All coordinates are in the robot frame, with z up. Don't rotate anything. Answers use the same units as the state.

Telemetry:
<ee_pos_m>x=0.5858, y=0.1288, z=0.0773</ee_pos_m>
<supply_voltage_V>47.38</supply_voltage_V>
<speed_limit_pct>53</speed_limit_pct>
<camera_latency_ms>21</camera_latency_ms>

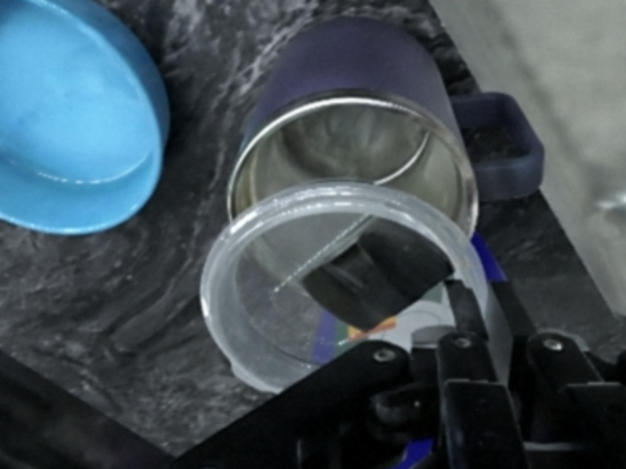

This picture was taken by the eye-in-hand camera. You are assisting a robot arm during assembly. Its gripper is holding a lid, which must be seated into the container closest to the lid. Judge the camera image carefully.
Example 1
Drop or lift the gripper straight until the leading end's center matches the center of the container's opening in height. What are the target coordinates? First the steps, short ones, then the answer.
Now at x=0.5858, y=0.1288, z=0.0773
Move by x=0.0000, y=0.0000, z=-0.0250
x: 0.5858 + 0.0000 = 0.5858
y: 0.1288 + 0.0000 = 0.1288
z: 0.0773 - 0.0250 = 0.0523
=> x=0.5858, y=0.1288, z=0.0523
